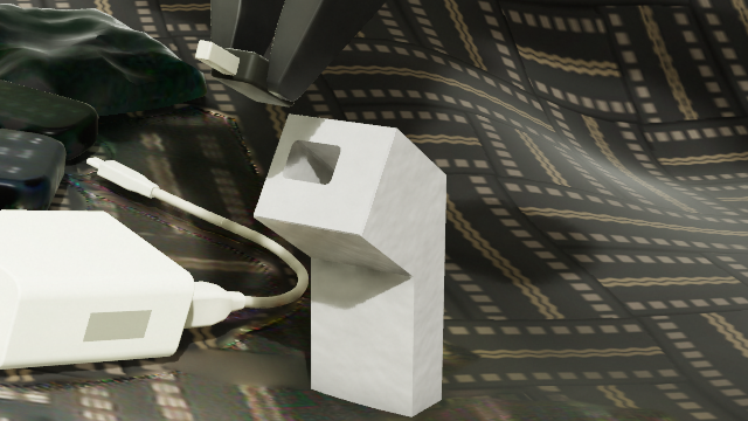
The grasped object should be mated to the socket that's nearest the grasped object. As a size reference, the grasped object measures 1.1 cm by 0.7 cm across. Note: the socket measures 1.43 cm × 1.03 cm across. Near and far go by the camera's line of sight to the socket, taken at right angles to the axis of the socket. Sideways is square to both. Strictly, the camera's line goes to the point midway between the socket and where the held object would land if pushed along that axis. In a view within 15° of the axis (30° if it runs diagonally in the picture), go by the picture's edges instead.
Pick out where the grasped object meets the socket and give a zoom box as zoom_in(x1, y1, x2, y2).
zoom_in(100, 0, 400, 300)
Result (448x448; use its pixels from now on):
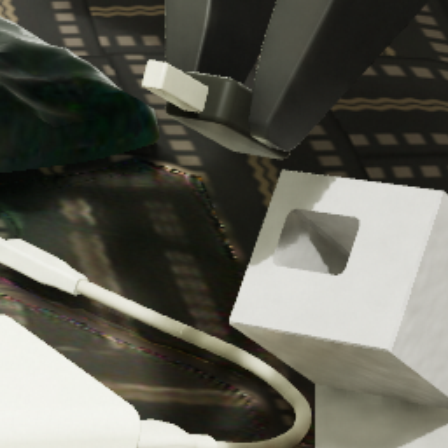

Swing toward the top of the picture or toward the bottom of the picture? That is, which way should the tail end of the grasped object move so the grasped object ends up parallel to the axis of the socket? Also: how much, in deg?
5° up

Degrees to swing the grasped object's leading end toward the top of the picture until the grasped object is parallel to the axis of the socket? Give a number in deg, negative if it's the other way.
-5

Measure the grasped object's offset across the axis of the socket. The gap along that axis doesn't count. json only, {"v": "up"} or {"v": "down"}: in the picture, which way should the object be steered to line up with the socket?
{"v": "down"}

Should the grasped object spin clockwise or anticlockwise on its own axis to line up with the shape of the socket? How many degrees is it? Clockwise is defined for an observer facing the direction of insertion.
0°

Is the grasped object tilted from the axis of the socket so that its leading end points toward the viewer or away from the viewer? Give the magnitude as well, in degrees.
11° away

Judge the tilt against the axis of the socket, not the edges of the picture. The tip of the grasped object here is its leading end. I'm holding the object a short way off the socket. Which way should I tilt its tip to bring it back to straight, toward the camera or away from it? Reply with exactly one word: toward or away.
toward

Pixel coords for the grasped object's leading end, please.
(266, 135)

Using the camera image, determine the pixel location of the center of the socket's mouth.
(316, 241)

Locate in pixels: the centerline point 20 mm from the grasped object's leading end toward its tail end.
(208, 102)

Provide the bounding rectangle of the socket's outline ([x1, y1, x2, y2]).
[270, 207, 362, 276]

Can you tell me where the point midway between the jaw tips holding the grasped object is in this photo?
(237, 136)

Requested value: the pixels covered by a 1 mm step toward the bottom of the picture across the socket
6.1

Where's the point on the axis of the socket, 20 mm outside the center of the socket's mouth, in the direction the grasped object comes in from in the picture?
(254, 191)

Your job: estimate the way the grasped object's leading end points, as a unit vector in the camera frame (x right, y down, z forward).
[0.37, 0.17, 0.91]

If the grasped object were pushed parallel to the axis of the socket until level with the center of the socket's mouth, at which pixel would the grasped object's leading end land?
(329, 189)

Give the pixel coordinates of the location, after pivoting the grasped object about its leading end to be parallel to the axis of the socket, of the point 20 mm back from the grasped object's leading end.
(200, 78)
